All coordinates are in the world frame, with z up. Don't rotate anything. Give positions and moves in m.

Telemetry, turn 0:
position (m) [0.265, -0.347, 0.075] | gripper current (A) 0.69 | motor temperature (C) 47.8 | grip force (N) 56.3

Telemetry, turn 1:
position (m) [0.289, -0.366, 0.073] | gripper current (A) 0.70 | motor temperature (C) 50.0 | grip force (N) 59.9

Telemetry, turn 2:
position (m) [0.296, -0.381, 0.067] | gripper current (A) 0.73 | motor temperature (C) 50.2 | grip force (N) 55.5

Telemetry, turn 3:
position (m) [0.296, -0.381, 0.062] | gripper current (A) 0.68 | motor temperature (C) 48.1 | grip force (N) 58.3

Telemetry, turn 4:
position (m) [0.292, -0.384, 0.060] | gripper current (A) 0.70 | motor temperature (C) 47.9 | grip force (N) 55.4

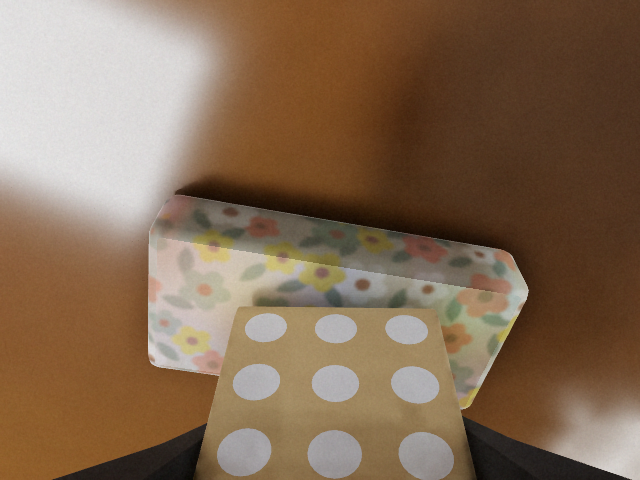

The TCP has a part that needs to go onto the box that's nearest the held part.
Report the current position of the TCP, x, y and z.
[0.292, -0.384, 0.060]

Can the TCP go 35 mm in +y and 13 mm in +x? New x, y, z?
[0.305, -0.349, 0.060]

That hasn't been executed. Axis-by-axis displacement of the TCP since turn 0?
[0.027, -0.037, -0.015]
